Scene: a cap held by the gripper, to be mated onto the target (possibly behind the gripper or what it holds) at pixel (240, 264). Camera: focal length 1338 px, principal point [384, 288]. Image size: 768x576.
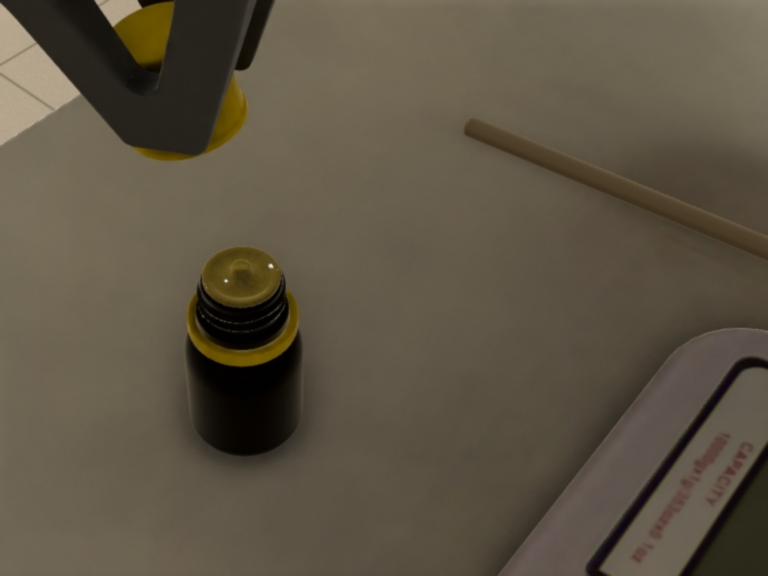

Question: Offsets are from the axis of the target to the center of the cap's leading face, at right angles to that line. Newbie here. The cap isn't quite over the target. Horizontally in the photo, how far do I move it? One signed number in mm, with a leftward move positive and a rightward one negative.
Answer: -8 mm

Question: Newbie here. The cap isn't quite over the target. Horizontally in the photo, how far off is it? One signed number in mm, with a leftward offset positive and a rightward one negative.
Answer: +8 mm

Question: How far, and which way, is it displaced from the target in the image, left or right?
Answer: 8 mm left

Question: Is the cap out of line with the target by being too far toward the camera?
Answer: No

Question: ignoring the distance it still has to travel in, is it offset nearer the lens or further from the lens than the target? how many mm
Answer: further from the lens, 1 mm

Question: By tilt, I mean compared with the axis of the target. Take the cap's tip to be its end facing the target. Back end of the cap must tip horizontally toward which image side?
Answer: Right

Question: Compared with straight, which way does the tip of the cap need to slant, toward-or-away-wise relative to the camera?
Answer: Away from the camera
